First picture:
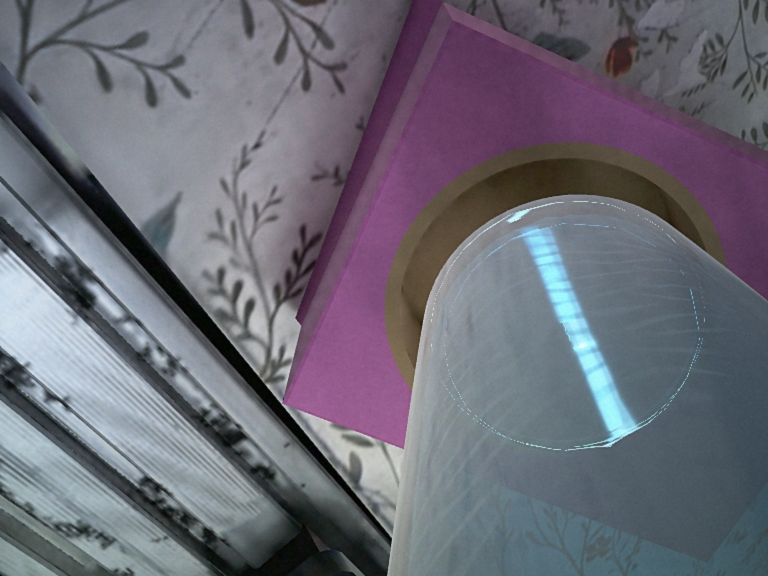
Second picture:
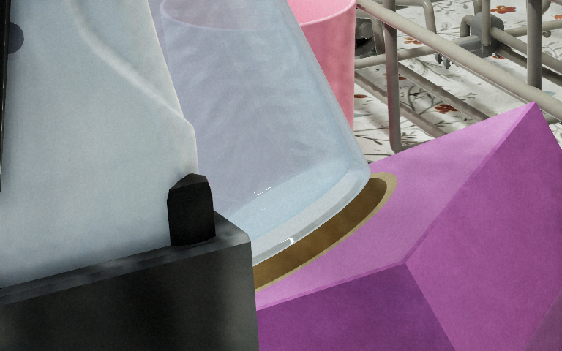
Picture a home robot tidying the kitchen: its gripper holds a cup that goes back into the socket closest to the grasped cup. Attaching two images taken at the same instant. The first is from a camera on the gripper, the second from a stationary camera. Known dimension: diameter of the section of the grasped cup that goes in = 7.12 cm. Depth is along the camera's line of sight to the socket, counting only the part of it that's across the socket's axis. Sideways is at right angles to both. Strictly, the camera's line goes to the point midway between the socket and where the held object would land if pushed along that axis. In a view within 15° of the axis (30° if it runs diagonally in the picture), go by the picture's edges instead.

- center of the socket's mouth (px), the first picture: (554, 310)
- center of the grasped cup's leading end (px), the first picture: (566, 331)
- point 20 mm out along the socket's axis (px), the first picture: (570, 349)
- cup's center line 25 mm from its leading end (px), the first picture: (586, 383)
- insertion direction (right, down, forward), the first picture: [0.02, -0.40, 0.92]
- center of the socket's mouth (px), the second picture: (283, 240)
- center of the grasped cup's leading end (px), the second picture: (279, 226)
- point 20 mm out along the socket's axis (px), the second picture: (251, 186)
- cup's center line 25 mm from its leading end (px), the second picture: (237, 158)
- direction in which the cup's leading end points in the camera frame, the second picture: [0.51, 0.84, 0.18]
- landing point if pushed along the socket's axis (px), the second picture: (287, 241)
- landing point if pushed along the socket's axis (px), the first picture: (562, 321)

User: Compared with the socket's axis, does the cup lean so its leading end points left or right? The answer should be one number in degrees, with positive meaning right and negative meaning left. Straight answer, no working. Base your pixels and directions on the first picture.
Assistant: 0

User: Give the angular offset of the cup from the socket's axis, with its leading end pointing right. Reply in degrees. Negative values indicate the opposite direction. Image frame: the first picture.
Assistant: 0

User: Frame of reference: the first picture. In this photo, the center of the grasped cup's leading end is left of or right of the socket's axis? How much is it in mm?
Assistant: 0.6 mm right

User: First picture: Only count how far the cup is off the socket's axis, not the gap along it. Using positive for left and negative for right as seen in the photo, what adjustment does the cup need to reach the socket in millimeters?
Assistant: +0.6 mm

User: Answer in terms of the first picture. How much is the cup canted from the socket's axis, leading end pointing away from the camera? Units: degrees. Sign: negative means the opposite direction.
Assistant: 1

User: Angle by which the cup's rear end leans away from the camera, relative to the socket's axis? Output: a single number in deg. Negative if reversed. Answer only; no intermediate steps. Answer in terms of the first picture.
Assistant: -1

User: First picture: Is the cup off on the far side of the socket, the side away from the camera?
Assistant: Yes

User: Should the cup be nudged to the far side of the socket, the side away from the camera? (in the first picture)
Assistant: No

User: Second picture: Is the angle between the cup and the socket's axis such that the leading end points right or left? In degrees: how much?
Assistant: 1° right
